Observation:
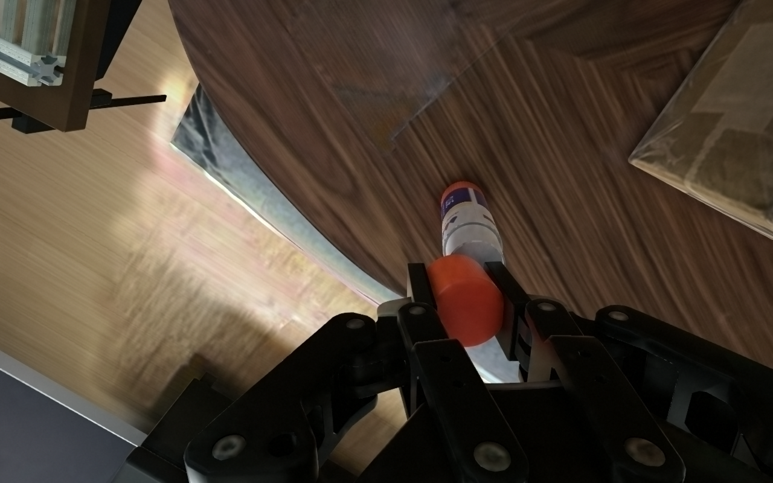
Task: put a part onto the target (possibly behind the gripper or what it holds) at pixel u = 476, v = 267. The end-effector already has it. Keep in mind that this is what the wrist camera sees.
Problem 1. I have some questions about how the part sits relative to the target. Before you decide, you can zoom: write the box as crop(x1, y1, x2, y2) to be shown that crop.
crop(360, 190, 550, 380)
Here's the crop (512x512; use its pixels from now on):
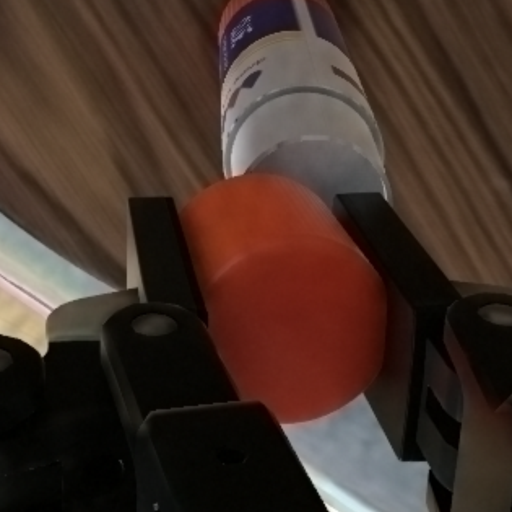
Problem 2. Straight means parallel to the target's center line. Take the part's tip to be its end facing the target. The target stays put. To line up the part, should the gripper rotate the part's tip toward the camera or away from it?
Rotate the tip 3° toward the camera.
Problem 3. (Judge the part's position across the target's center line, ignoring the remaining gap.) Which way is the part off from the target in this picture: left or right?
left
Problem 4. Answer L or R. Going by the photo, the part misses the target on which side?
L
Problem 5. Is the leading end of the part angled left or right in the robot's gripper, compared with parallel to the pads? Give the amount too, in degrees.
1° left
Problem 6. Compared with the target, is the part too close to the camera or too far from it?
Too far
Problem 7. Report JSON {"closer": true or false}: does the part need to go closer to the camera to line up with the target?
{"closer": true}
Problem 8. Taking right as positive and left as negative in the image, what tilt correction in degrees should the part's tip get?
10°
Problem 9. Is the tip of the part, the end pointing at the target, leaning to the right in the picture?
No
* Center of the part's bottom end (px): [251, 258]
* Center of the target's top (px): [312, 207]
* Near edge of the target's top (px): [303, 134]
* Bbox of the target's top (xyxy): [234, 134, 392, 277]
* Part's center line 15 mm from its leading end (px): [274, 301]
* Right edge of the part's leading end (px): [340, 241]
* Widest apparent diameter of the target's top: 159 px
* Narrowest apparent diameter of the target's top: 141 px
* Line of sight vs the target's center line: 25°
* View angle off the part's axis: 25°
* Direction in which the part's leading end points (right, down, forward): [-0.05, -0.28, 0.96]
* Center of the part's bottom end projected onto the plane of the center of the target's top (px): [250, 236]
